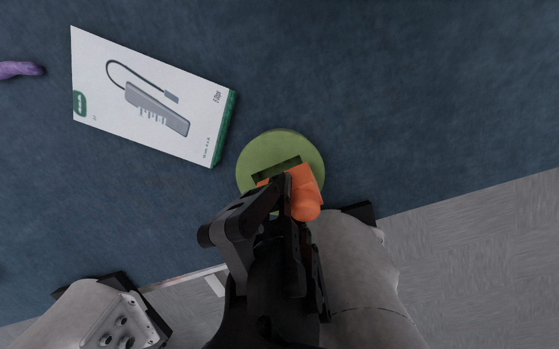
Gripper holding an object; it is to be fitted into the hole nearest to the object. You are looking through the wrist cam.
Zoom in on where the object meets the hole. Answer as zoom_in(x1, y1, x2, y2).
zoom_in(230, 110, 360, 240)
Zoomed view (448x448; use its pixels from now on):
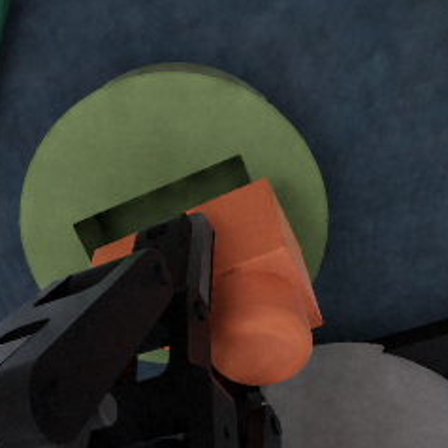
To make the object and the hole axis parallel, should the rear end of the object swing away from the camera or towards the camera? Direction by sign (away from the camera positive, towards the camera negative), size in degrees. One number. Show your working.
Leading end at [196, 248]
10 mm back along its center line: [197, 266]
If it were straight, that would be at [196, 260]
The difference has a component of 7.0 px away from the camera
At about 2.84 px/mm, that's 7.0 / 2.84 = 2.5 mm
Its rear end leans asin(2.5 / 10) = 14° that way, so its leading end points towards the camera
Answer: -14
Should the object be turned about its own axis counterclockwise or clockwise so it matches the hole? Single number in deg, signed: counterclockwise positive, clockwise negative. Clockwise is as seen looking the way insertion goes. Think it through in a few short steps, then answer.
Across its leading end, its midline runs from [115, 281] to [284, 213]
Matched to the hole, that would run from [113, 278] to [285, 217]
So it's rolled about 3° counterclockwise
Answer: -3
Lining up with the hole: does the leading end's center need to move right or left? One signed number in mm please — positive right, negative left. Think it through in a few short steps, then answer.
Leading end at [196, 248], hole at [172, 230]
Gap along the axis ≈ 14.2 mm
Pushed straight in, it lands at [196, 234]
Its miss has a component of 23.6 px right
Scale that way ≈ 2.75 px/mm
Offset = 23.6 / 2.75 = 8.6 mm
Answer: -8.6
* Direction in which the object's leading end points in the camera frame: [0.01, -0.55, 0.84]
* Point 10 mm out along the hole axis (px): [171, 240]
